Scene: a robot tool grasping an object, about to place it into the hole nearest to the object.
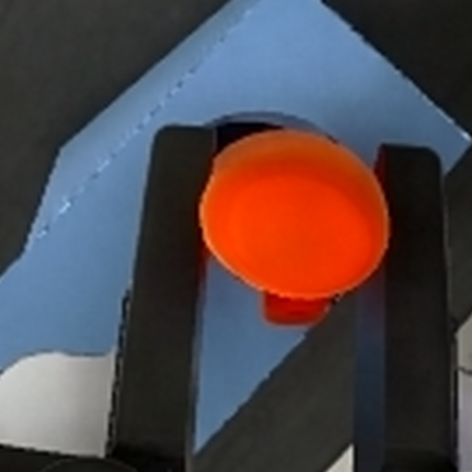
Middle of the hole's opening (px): (259, 187)
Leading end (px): (282, 192)
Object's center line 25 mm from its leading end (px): (289, 210)
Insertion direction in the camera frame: [-0.16, 0.15, 0.98]

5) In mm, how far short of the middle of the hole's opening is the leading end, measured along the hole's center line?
Hard to tell from nearly end-on: roughly 0 to 11 mm. A look from the side would settle it.
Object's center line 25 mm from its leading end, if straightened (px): (307, 197)
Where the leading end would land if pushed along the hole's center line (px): (281, 192)

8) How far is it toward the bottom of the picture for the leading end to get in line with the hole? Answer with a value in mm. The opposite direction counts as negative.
-0.8

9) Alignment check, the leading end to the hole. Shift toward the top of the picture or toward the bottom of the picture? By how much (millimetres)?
0.8 mm up

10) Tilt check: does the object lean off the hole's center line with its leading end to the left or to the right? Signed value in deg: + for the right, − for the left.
4.8

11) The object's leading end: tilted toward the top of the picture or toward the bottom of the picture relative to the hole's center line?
Up

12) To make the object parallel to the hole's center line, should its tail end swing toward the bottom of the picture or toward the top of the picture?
Up
